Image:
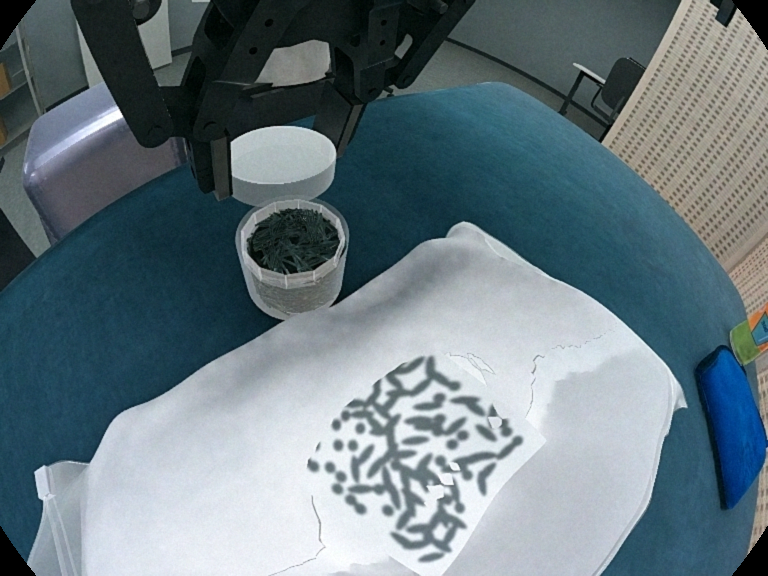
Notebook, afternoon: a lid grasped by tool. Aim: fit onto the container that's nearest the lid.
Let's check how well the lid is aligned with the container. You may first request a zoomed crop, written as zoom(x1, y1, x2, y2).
zoom(180, 80, 410, 310)
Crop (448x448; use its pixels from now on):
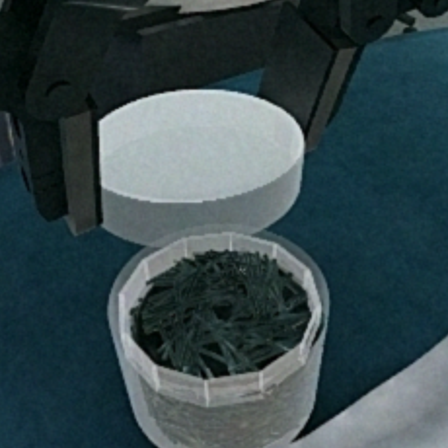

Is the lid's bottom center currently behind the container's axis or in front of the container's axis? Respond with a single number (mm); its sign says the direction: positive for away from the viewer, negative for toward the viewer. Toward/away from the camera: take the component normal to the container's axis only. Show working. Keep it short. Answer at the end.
Bottom at (192, 178), container at (218, 299)
Gap along the axis ≈ 12.8 mm
Pushed straight on, it lands at (194, 217)
Its miss has a component of 82.9 px away from the viewer
Scale that way ≈ 2.75 px/mm
Offset = 82.9 / 2.75 = 30.1 mm
Answer: 30.1

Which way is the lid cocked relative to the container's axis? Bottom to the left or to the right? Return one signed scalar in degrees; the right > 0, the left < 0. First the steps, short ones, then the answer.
Bottom at (192, 178)
10 mm back along its center line: (191, 144)
If it were straight, that would be at (191, 144)
The difference has a component of 0.2 px to the right
At about 4.17 px/mm, that's 0.2 / 4.17 = 0.0 mm
Its back end leans asin(0.0 / 10) = 0° that way
Answer: 0
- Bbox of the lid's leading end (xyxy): [86, 126, 299, 248]
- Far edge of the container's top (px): (214, 232)
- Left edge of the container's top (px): (117, 308)
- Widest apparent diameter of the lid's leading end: 215 px
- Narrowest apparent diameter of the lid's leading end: 121 px
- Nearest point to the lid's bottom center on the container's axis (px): (217, 258)
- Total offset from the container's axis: 30.6 mm
